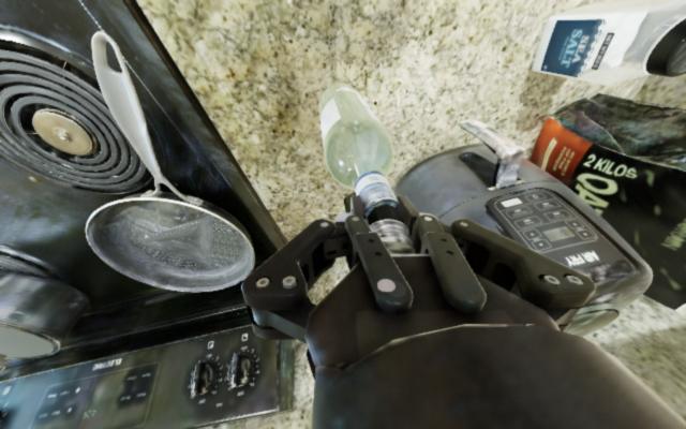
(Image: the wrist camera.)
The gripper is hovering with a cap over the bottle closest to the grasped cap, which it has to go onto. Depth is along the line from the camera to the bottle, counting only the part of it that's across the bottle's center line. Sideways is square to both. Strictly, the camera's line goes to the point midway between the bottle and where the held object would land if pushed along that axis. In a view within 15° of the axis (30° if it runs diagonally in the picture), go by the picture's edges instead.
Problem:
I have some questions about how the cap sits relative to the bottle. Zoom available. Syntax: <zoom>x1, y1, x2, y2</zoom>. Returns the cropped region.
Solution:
<zoom>340, 150, 450, 260</zoom>
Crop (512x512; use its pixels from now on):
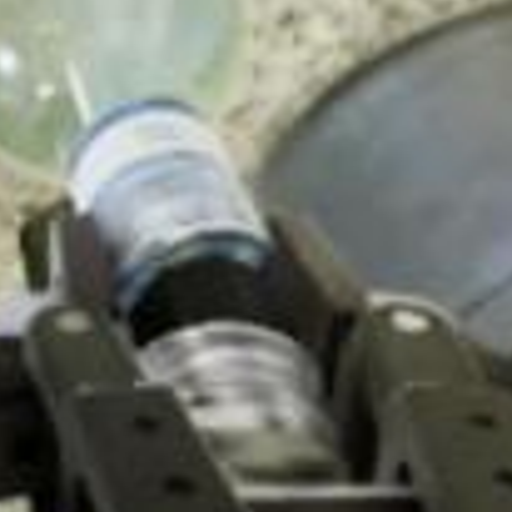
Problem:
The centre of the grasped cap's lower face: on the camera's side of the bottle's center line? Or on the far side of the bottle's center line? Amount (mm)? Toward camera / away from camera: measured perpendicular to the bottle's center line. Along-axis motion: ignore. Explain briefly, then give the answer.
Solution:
Leading end at (212, 398), bottle at (226, 378)
Gap along the axis ≈ 6.5 mm
Pushed straight on, it lands at (200, 365)
Its miss has a component of 21.6 px towards the camera
Scale that way ≈ 4.56 px/mm
Offset = 21.6 / 4.56 = 4.7 mm
So: Camera's side, 4.7 mm
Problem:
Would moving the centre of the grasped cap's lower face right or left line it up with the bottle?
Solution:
Right
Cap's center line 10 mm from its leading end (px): (223, 453)
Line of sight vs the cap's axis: 48°
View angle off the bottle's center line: 49°
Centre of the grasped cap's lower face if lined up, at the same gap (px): (239, 411)
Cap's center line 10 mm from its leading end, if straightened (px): (232, 452)
